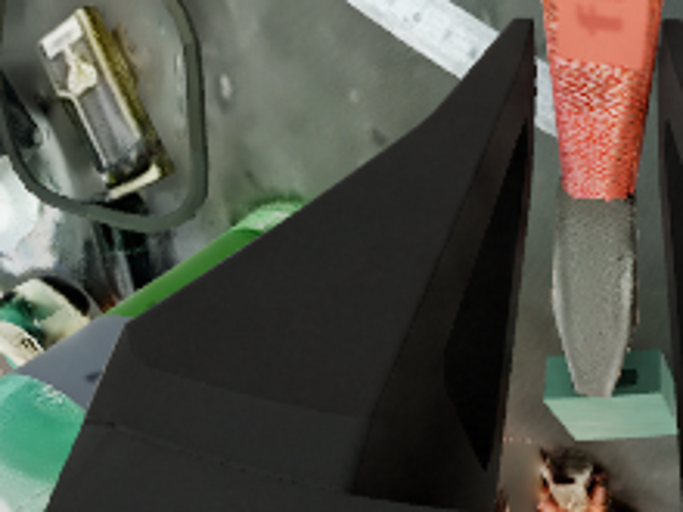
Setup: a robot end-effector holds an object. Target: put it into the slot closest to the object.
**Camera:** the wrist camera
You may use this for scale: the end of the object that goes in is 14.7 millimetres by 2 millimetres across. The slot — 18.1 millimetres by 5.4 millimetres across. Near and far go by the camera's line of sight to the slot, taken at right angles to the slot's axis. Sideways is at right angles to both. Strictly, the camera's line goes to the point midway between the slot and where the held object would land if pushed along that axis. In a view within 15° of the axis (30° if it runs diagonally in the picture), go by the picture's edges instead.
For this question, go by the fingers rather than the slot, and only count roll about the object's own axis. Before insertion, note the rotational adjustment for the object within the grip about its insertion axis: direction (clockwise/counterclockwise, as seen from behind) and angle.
Counterclockwise, 11°
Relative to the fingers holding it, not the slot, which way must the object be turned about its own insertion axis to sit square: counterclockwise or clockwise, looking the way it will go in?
Counterclockwise
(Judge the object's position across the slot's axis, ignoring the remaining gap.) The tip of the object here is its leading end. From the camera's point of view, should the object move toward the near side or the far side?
Toward the far side.
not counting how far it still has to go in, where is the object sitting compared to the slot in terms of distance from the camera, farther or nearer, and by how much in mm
nearer, 4.6 mm
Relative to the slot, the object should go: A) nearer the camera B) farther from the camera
B
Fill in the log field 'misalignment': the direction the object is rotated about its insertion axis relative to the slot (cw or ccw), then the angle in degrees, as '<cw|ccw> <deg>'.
cw 10
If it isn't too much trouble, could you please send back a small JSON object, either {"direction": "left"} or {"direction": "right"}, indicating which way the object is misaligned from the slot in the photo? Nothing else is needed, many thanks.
{"direction": "left"}
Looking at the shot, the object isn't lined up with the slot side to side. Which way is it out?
Left
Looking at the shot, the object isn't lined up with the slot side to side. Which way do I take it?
Right
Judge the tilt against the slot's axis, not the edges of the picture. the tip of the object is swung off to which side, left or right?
left
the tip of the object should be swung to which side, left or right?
right
